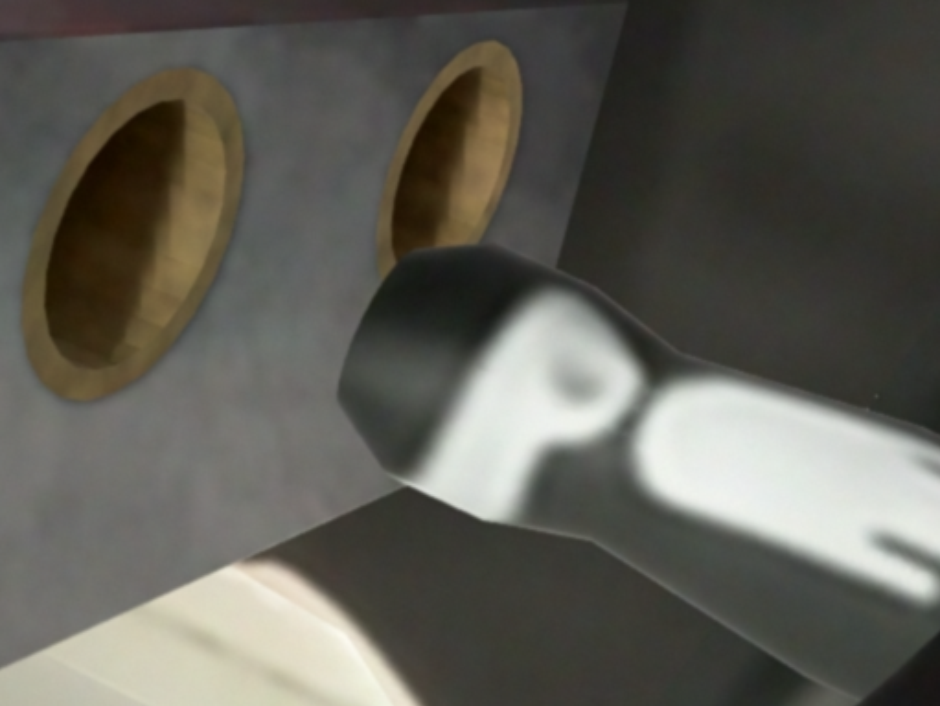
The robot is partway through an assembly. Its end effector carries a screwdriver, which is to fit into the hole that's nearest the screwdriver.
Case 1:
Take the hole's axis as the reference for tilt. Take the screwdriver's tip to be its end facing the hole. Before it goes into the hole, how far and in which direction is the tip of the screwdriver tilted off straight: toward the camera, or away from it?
9.8° toward the camera

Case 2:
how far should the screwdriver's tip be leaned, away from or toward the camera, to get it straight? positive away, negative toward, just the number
+9.8°

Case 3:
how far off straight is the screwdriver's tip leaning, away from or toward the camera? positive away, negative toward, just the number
-9.8°

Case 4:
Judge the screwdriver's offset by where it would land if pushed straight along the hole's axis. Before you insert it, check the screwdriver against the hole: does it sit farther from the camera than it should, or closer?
Farther

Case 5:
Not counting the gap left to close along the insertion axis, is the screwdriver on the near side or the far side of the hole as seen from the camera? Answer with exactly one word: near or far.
far

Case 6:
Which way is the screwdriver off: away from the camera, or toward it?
away

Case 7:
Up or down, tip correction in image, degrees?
Down 3.0°
